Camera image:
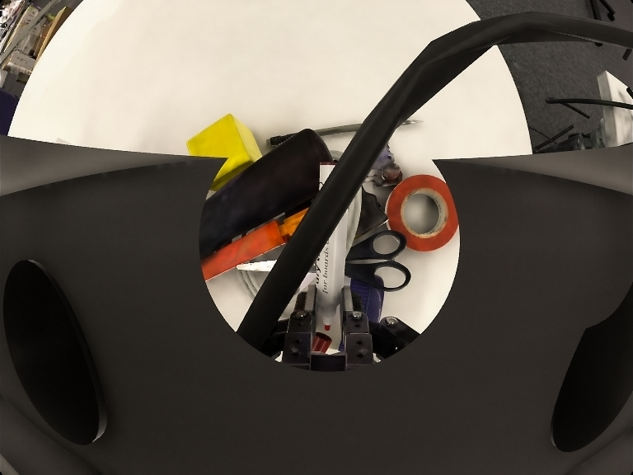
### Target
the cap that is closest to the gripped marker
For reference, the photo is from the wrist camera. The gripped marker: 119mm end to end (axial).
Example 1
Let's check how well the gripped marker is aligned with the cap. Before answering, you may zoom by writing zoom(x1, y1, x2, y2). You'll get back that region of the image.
zoom(280, 270, 380, 370)
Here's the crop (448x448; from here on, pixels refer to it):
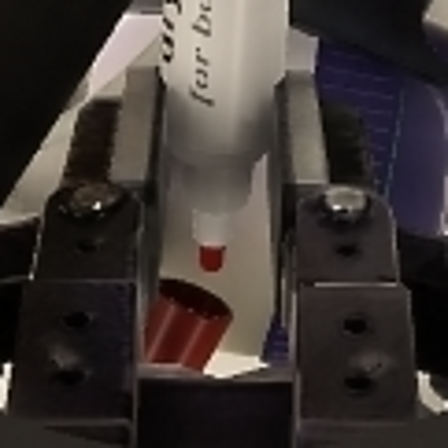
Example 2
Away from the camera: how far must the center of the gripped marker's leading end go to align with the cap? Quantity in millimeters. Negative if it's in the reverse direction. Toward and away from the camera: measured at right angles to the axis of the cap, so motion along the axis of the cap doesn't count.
1.9
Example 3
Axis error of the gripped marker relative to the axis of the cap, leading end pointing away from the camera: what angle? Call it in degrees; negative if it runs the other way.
18
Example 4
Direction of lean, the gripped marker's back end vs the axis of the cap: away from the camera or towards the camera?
towards
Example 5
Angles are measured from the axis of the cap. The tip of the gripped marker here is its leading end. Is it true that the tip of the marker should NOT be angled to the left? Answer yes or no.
no
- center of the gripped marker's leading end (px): (210, 269)
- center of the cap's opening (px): (194, 298)
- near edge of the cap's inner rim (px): (189, 308)
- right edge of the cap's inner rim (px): (228, 313)
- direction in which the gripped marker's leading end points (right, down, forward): [-0.03, 0.97, 0.23]
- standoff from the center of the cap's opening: 6.5 mm
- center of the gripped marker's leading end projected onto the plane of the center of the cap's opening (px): (195, 302)
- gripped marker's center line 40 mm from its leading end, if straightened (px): (312, 54)
